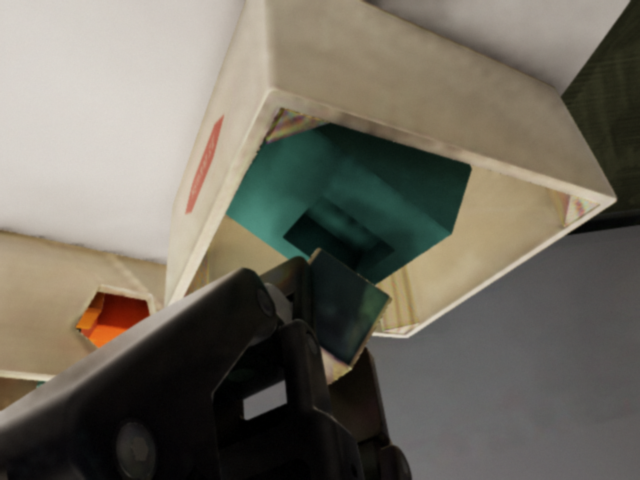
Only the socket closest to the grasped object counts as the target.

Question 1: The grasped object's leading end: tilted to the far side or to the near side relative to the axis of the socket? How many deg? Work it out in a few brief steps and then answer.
Leading end at (343, 287)
10 mm back along its center line: (328, 310)
If it were straight, that would be at (332, 310)
The difference has a component of 2.2 px to the far side
At about 1.6 px/mm, that's 2.2 / 1.6 = 1.4 mm
Its tail end leans asin(1.4 / 10) = 8° that way, so its leading end points to the near side
Answer: near side, 8°

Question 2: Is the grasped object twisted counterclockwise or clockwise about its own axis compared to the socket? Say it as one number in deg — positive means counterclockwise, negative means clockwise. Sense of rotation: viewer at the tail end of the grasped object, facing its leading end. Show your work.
Across its leading end, its midline runs from (308, 263) to (378, 311)
Matched to the socket, that would run from (311, 261) to (374, 314)
So it's rolled about 11° counterclockwise
Answer: 11

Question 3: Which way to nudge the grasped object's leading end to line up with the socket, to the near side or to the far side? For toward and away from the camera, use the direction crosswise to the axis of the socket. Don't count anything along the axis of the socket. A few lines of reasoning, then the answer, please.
Leading end at (343, 287), socket at (335, 243)
Gap along the axis ≈ 14.7 mm
Pushed straight in, it lands at (357, 257)
Its miss has a component of 3.0 px to the far side
Scale that way ≈ 1.73 px/mm
Offset = 3.0 / 1.73 = 1.7 mm
Answer: near side
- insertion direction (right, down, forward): [0.39, -0.68, 0.63]
